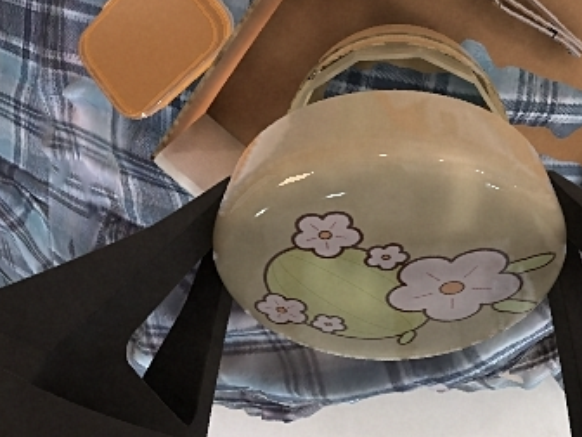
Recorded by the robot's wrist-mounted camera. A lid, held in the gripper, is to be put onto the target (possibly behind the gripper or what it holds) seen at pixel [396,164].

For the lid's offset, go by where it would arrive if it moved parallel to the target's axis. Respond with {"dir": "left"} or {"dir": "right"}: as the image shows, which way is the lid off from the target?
{"dir": "left"}
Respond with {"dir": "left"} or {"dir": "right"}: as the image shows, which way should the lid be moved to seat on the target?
{"dir": "right"}
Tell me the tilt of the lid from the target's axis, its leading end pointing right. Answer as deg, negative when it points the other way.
-2
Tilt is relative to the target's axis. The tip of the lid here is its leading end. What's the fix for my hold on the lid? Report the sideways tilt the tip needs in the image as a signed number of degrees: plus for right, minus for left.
2°
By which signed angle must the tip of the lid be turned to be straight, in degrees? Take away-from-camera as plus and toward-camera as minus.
+15°
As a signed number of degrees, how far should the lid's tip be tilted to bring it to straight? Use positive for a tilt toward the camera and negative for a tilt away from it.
-15°
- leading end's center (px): (389, 225)
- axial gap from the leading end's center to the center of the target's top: 32.2 mm
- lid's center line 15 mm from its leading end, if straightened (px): (387, 264)
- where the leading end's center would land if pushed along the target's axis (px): (392, 166)
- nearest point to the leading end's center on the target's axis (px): (394, 223)
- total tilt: 15°
